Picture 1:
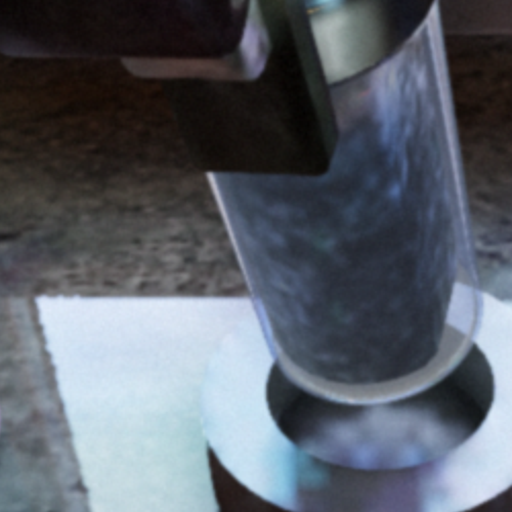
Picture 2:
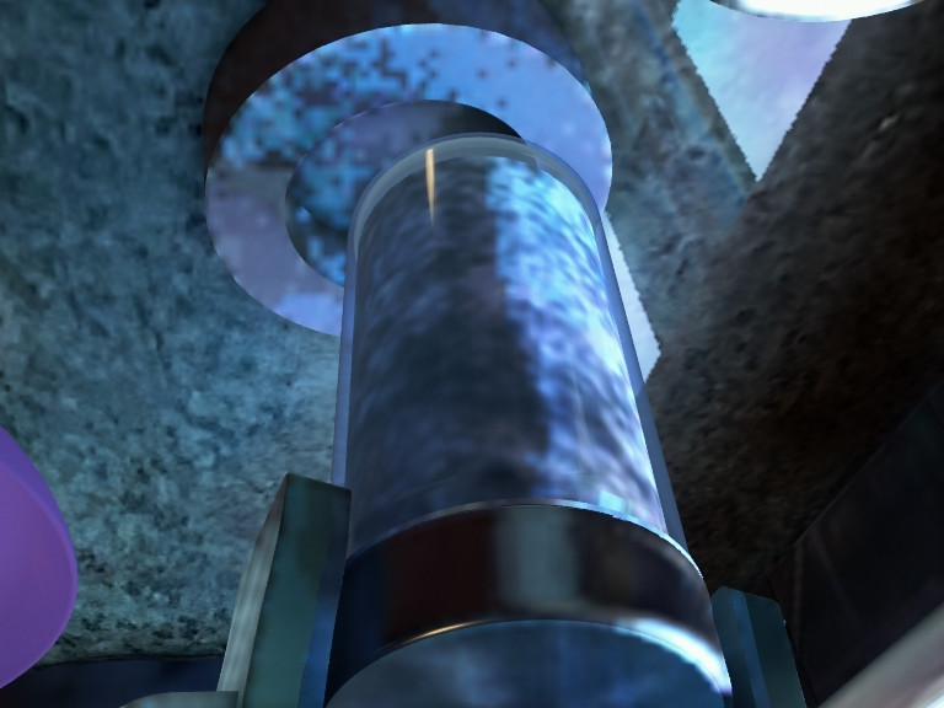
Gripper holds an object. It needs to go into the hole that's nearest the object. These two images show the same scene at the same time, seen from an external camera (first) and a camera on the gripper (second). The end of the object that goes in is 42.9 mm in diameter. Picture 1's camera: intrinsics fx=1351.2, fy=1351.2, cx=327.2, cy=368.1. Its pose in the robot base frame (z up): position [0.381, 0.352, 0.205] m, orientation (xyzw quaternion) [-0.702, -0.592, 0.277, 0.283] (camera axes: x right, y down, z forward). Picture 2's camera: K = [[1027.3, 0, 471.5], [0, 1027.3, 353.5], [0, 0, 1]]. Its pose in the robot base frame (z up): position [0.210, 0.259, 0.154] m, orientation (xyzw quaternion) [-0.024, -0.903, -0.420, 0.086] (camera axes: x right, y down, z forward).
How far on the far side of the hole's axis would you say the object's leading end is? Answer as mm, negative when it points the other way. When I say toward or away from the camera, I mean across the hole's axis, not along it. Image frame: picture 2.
+2.7
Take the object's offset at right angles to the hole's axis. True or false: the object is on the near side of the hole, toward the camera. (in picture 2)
False
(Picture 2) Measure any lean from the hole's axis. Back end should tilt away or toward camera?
away
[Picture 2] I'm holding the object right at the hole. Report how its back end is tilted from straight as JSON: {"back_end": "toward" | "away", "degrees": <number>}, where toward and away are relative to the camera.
{"back_end": "toward", "degrees": 10}
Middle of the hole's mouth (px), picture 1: [379, 384]
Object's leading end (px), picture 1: [375, 323]
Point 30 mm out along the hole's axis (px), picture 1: [375, 265]
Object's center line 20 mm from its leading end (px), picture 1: [358, 255]
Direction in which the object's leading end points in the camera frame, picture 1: [0.19, 0.60, 0.78]
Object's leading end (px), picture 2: [474, 237]
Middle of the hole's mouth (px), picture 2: [414, 207]
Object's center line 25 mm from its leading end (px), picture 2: [483, 330]
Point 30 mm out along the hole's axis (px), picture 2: [442, 335]
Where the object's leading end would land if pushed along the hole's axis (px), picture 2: [466, 207]
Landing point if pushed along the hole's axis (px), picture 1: [376, 352]
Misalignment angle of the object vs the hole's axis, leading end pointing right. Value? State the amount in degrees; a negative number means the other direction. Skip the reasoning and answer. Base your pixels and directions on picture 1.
+8
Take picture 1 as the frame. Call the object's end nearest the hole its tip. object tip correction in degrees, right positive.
-8
